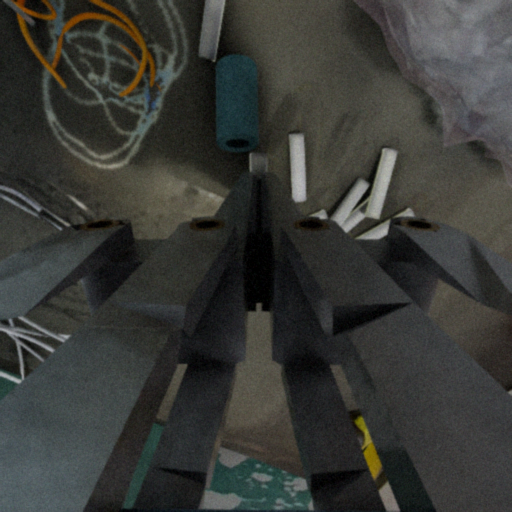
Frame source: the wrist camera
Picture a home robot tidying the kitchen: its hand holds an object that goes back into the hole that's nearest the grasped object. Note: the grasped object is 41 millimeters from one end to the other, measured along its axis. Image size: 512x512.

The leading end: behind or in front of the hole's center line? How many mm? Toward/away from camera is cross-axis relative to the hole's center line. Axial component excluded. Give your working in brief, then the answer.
Leading end at [258, 152], hole at [237, 143]
Gap along the axis ≈ 3.5 mm
Pushed straight in, it lands at [258, 144]
Its miss has a component of 1.5 px away from the viewer
Scale that way ≈ 1.0 px/mm
Offset = 1.5 / 1.0 = 1.5 mm
Final answer: 1.5 mm behind
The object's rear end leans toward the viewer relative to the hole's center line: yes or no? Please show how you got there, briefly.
If it were straight, the object would be seen about 67° from end-on
It's seen about 87° from end-on
Its rear end leans 87 - 67 = 20° away from the viewer, so its leading end points toward the viewer
Final answer: no
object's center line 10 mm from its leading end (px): [258, 176]
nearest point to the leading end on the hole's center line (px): [237, 151]
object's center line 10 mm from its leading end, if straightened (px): [258, 174]
